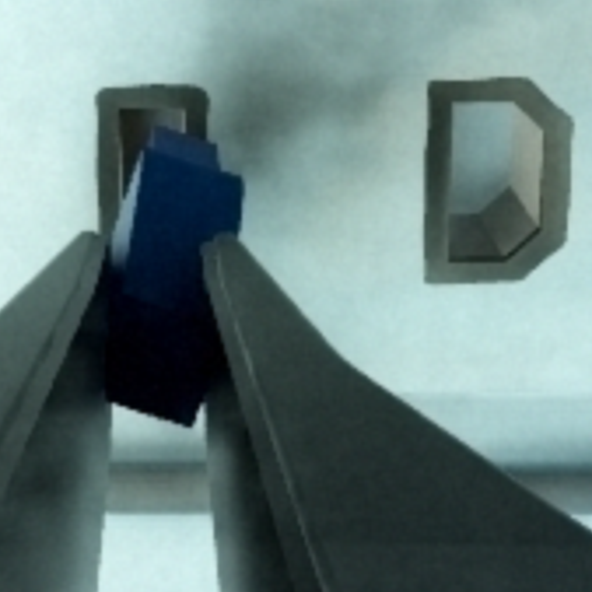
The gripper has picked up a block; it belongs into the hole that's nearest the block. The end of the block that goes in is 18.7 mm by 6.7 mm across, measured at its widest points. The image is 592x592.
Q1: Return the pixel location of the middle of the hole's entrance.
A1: (153, 191)
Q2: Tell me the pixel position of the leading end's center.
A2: (158, 214)
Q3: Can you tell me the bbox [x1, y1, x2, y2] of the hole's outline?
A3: [116, 106, 188, 272]
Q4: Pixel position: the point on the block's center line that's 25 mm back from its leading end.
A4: (156, 357)
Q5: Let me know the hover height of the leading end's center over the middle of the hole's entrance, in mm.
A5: 9 mm
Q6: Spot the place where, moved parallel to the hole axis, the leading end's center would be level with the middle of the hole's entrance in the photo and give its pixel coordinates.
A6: (157, 175)
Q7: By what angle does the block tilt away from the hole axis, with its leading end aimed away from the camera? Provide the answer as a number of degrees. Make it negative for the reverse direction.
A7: -1.1
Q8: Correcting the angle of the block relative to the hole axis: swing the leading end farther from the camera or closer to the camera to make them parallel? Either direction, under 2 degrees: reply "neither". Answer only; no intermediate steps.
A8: neither
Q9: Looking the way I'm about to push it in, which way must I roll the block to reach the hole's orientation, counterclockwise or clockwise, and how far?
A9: Counterclockwise, 18.7°.
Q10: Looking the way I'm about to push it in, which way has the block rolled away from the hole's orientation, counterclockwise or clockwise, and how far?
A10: Clockwise, 18.7°.
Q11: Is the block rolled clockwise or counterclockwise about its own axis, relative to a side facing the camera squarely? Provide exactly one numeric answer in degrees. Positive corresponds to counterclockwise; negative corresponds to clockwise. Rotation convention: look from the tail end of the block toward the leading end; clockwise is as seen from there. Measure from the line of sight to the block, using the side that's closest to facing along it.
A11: -17.1
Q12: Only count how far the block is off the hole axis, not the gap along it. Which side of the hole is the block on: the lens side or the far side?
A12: the lens side
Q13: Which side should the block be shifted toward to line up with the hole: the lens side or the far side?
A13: the far side
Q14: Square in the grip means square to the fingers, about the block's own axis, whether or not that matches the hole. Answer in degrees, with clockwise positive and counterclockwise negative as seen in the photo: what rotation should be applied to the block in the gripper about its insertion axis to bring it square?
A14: -18.7°
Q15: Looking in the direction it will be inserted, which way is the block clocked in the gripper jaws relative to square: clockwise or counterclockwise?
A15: Clockwise
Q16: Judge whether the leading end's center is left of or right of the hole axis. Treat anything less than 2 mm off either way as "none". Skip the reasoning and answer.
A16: none
